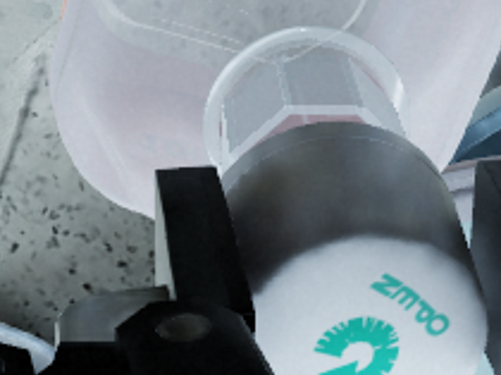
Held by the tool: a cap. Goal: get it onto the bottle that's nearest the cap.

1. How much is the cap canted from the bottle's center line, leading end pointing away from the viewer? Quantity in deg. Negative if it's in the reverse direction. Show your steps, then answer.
If it were straight, the cap would be seen about 29° from end-on
It's seen about 34° from end-on
Its back end leans 34 - 29 = 5° away from the viewer, so its leading end points toward the viewer
Final answer: -5
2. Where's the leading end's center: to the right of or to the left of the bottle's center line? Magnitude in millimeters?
0.3 mm left
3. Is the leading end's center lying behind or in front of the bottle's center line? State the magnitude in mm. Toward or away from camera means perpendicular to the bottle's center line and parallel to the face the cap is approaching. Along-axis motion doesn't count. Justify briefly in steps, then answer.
Leading end at (325, 232), bottle at (318, 189)
Gap along the axis ≈ 20.4 mm
Pushed straight on, it lands at (310, 163)
Its miss has a component of 27.5 px toward the viewer
Scale that way ≈ 6.31 px/mm
Offset = 27.5 / 6.31 = 4.4 mm
Final answer: 4.4 mm in front
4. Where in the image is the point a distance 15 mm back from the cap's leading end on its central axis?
(344, 301)
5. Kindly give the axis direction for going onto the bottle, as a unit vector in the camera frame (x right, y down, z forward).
[0.01, -0.41, 0.91]
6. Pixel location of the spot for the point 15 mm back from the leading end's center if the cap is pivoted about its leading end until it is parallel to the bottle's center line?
(339, 293)
